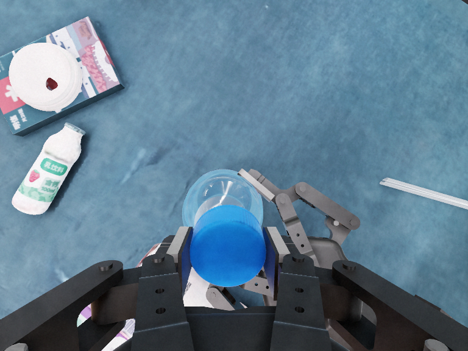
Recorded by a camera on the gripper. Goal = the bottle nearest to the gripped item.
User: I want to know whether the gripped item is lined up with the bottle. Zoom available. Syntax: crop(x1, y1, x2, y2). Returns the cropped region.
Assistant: crop(150, 170, 300, 320)
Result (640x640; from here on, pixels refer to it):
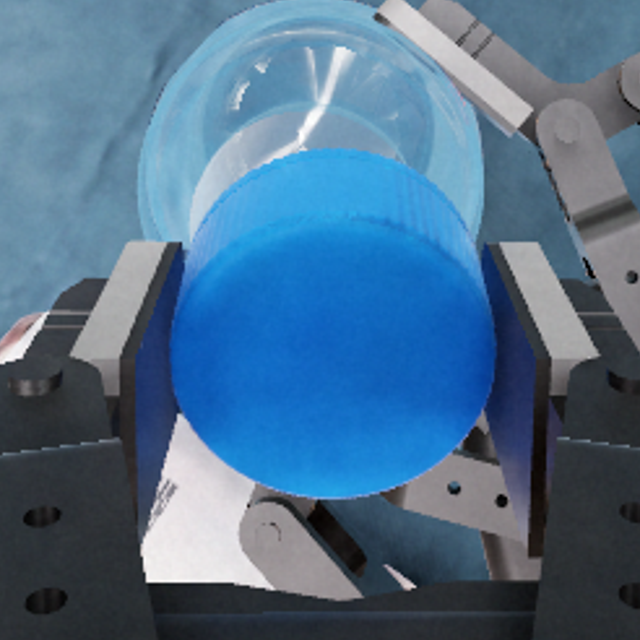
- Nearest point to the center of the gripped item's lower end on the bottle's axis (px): (305, 236)
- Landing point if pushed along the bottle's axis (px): (332, 272)
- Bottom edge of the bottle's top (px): (306, 346)
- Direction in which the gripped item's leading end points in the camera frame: [-0.02, -0.29, 0.96]
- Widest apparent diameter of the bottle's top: 236 px
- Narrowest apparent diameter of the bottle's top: 230 px

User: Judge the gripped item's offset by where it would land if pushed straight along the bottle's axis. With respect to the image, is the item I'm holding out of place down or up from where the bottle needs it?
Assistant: down

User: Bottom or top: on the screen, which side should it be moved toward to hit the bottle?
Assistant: top
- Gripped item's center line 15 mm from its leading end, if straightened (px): (333, 309)
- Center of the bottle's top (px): (306, 227)

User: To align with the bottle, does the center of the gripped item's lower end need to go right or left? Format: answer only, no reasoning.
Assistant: Left

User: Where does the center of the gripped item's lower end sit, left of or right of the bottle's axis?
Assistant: Right

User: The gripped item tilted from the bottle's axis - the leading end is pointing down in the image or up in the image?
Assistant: Up
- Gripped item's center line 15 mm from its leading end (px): (333, 343)
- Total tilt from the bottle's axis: 17 deg
